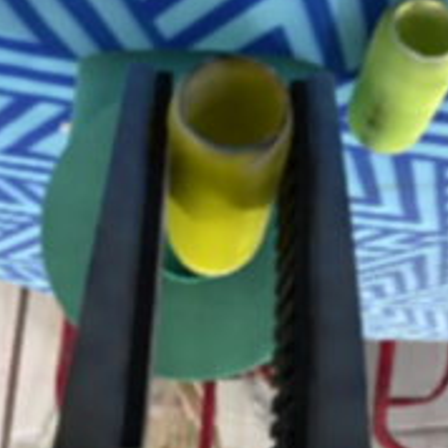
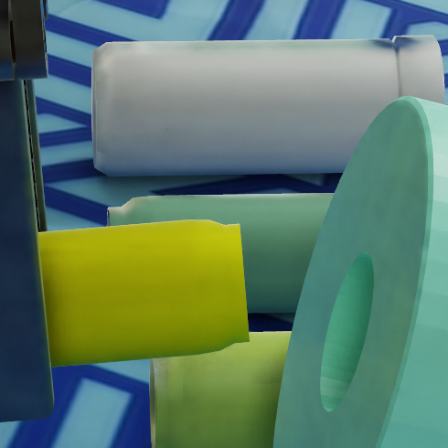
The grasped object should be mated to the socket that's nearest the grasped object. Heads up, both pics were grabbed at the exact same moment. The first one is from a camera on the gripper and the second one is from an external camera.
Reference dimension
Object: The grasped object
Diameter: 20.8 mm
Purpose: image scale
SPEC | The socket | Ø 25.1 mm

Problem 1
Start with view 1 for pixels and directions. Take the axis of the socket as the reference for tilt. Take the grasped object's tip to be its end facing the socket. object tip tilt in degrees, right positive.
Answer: -3

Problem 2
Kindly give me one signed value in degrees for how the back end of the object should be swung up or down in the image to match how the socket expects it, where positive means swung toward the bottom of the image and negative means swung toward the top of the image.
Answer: +21°

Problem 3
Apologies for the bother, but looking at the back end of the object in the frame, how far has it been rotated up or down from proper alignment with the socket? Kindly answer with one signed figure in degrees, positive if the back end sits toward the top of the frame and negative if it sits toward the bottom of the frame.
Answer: +21°

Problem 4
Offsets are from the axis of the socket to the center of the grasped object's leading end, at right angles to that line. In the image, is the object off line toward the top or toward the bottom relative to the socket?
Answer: Toward the bottom

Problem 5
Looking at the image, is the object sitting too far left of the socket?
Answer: No
